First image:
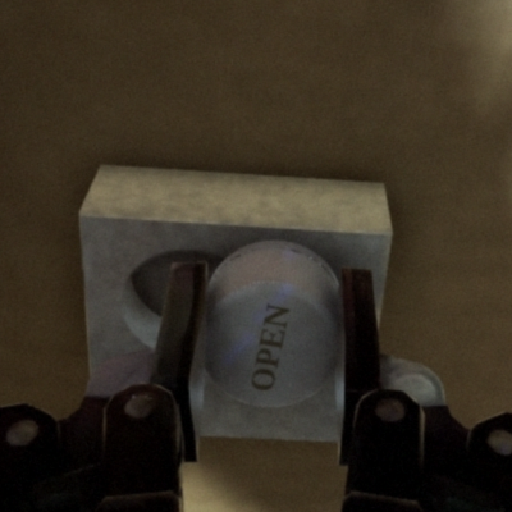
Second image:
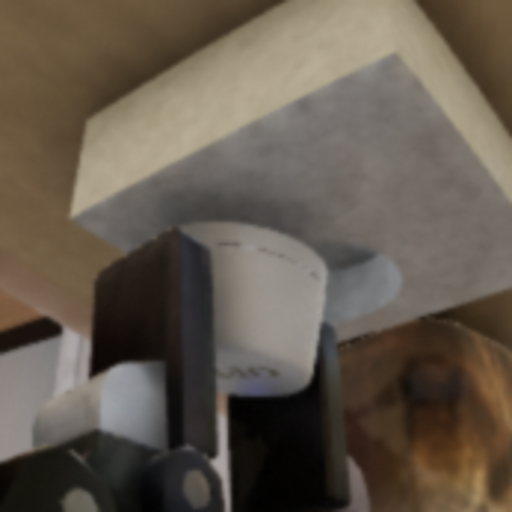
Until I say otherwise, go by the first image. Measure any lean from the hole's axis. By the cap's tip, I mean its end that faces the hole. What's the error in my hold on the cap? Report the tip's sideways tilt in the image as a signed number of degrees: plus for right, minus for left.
2°
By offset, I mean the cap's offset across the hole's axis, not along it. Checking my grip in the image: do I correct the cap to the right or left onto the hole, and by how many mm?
Left, 19 mm
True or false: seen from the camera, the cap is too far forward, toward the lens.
True
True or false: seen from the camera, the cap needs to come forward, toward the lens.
False
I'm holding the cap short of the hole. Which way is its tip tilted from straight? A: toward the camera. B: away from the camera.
B
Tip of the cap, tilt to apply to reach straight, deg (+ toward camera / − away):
10°
